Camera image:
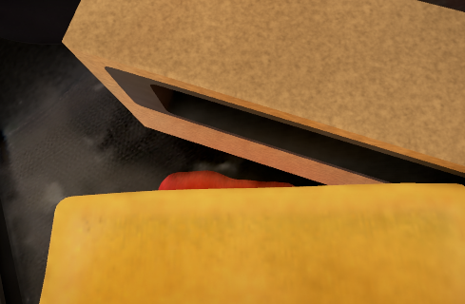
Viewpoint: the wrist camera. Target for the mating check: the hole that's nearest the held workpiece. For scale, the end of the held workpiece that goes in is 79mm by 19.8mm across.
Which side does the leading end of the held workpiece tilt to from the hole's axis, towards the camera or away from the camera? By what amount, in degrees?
Away, 11°
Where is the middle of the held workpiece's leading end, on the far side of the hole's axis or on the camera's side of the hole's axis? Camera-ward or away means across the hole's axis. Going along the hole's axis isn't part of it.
Camera's side
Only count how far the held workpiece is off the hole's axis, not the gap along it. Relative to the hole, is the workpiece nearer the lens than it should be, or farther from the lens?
Nearer
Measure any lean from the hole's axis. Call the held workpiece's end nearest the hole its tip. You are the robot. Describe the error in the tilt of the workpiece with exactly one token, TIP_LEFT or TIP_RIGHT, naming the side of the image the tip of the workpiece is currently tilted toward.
TIP_LEFT
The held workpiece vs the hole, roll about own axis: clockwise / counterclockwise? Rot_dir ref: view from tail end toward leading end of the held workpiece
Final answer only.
Counterclockwise
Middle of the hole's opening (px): [324, 150]
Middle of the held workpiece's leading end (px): [253, 198]
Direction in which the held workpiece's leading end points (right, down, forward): [0.00, -0.92, 0.40]
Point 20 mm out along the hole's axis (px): [299, 238]
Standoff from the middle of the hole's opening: 15.2 mm
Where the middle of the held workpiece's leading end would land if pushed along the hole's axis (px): [273, 133]
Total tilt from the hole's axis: 23°
